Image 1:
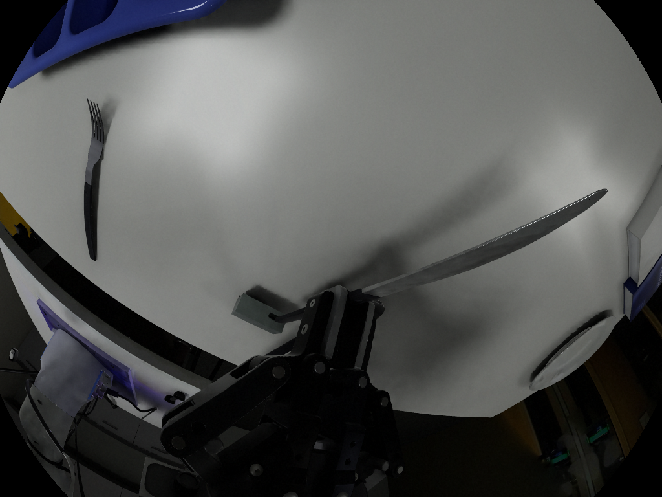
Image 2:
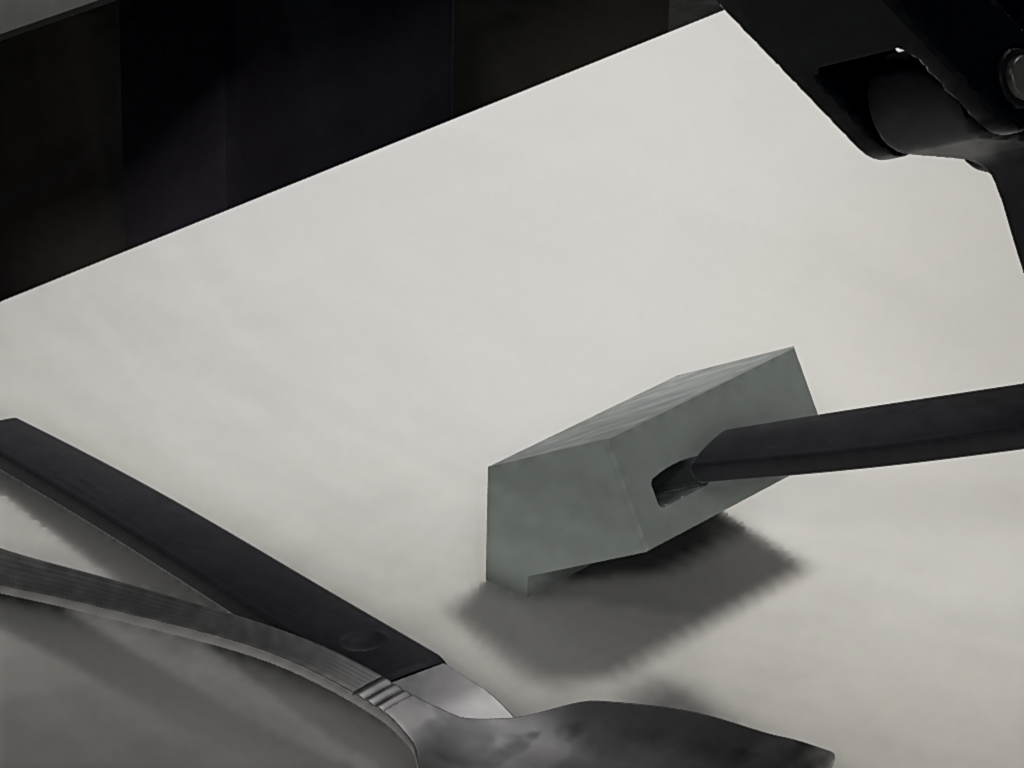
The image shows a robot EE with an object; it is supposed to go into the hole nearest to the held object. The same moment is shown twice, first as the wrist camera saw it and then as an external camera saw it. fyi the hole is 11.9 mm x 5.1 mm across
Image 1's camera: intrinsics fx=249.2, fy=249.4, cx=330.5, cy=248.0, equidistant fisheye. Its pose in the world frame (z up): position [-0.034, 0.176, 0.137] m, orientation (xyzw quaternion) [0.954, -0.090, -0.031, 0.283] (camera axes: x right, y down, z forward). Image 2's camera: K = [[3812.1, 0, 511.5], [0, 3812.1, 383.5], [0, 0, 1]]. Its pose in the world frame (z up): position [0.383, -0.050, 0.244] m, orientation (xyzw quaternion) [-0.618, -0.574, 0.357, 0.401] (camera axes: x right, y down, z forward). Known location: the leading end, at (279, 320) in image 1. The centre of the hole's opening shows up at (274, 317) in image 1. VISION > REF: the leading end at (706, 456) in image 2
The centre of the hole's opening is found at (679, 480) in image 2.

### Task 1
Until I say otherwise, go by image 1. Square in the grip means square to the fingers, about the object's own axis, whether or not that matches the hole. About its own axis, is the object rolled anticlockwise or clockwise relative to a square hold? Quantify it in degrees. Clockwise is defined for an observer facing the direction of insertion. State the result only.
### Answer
15.6 deg anticlockwise
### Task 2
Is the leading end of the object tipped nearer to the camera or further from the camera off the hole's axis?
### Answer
nearer
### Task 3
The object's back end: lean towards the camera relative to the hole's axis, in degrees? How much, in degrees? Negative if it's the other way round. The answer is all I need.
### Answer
-4.9
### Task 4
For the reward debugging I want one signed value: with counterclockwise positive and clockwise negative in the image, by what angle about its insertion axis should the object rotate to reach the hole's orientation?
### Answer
-16.3°
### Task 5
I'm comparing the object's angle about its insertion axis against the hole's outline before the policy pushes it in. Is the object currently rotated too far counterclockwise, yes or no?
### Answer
Yes.
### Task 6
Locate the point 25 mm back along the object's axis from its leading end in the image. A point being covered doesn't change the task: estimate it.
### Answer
(292, 317)
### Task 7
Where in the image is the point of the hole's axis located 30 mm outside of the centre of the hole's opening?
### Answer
(286, 313)
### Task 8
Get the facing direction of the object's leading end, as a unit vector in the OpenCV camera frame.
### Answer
[-0.57, 0.35, 0.75]
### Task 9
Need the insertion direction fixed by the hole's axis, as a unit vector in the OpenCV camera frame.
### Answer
[-0.50, 0.34, 0.80]
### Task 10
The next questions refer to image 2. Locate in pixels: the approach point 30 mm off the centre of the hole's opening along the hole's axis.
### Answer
(829, 446)
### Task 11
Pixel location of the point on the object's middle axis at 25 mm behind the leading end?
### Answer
(829, 439)
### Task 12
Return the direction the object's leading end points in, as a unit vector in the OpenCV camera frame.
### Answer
[-0.65, 0.10, 0.76]
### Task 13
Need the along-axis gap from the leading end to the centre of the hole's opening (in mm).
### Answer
9.2
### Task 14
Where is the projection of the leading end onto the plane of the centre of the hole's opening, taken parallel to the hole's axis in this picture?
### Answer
(662, 466)
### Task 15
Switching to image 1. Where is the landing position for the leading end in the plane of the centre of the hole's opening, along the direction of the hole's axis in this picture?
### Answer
(276, 321)
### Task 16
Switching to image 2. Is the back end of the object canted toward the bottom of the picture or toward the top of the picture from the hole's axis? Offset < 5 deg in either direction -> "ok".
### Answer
ok
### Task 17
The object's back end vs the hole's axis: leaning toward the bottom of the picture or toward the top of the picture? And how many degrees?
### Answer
3.7 deg down
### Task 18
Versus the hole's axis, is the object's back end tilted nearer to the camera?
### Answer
yes
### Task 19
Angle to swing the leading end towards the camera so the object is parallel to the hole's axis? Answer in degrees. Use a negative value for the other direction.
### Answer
3.1
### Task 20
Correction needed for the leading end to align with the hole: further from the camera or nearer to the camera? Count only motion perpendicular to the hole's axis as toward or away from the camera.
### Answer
further
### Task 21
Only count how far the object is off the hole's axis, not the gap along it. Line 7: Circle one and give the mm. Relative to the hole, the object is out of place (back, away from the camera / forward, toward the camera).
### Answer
Forward, toward the camera, 3.0 mm
